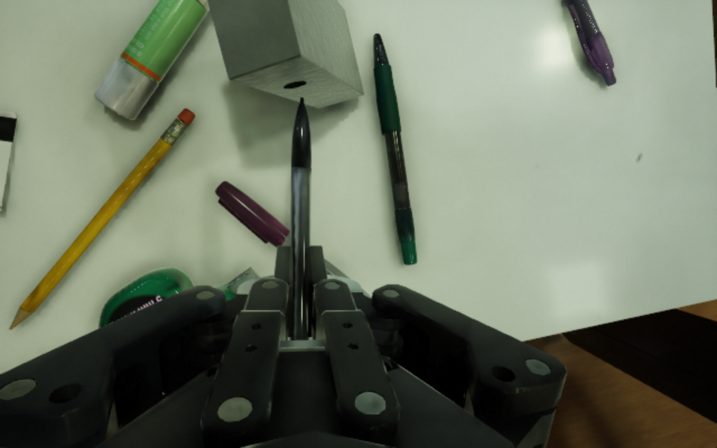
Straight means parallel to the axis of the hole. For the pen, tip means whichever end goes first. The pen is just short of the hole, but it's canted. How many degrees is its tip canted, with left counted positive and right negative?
-15°
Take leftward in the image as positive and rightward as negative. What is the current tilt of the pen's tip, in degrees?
-15°
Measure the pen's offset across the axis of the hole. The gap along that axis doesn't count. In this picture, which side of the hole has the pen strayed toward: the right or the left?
It has strayed toward the right.
